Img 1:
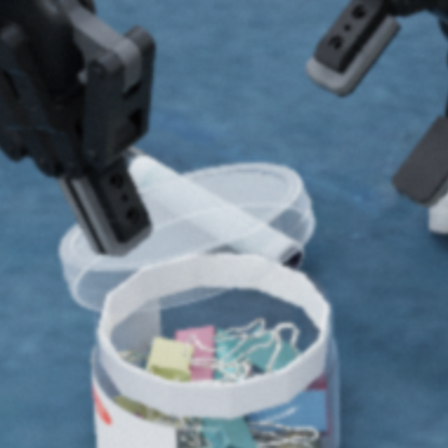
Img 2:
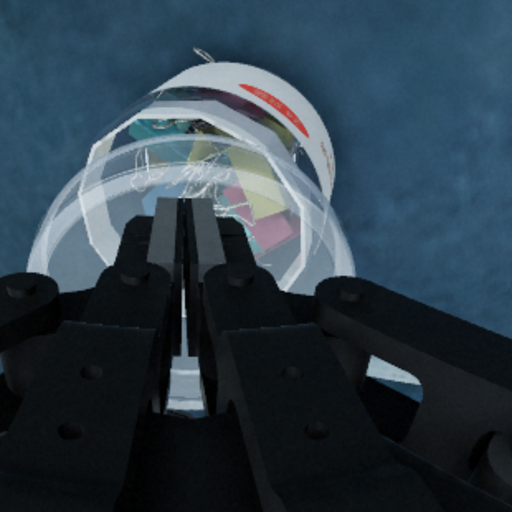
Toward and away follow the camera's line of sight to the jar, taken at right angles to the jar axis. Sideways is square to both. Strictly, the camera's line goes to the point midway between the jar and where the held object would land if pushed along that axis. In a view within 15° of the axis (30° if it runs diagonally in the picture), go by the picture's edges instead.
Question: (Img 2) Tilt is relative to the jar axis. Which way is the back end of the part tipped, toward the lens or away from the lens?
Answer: Toward the lens
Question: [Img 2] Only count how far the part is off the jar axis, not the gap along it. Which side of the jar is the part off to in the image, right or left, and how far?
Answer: Right, 11.1 mm
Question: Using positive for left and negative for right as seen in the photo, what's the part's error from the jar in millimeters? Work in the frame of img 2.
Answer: -11.1 mm
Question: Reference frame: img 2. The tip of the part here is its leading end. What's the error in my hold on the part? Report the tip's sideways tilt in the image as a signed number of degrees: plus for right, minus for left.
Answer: -18°
